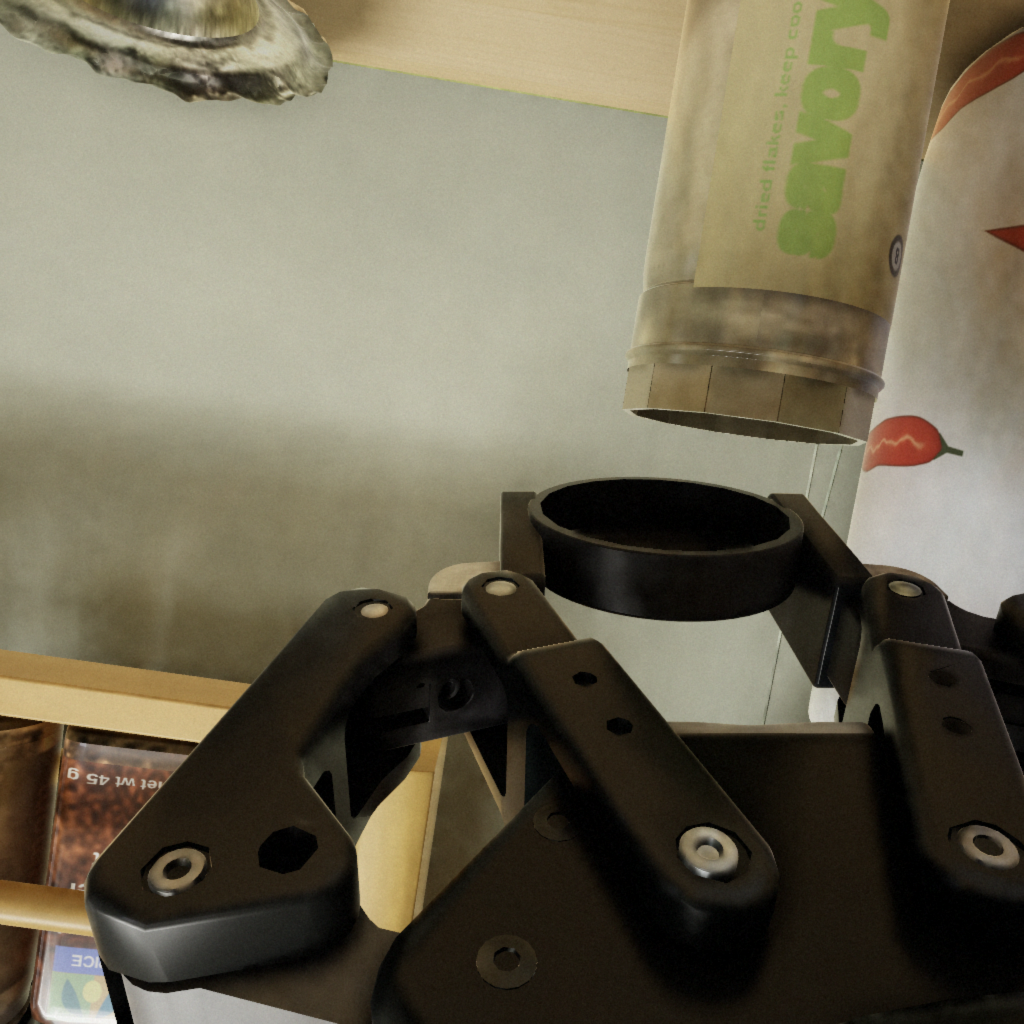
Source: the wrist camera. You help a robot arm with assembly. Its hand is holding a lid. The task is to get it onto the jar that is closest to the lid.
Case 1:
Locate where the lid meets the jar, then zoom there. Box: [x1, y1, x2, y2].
[394, 80, 1024, 710]
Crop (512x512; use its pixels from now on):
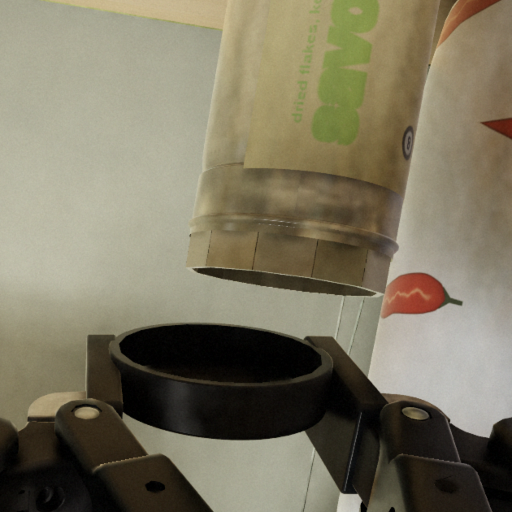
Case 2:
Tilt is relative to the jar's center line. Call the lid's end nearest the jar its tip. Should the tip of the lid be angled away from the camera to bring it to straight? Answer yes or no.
yes
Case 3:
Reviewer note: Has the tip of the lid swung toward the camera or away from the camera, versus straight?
The tip has swung 14.7° toward the camera.
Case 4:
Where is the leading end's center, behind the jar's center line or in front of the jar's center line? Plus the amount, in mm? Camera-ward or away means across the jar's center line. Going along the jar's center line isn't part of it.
Can't tell exactly from this view: probably between 11.0 mm in front and 0.0 mm. A closer look or another angle would help.
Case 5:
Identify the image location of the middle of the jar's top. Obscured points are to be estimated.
[281, 282]
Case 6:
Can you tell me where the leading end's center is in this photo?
[218, 349]
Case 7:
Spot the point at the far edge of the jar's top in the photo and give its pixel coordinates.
[277, 288]
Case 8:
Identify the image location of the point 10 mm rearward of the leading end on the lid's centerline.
[215, 390]
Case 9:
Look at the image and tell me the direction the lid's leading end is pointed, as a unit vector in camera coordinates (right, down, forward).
[0.02, -0.96, -0.29]
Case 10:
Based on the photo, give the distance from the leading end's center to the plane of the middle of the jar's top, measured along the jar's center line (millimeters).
17.3
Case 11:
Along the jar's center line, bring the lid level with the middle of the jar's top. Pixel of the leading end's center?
[230, 274]
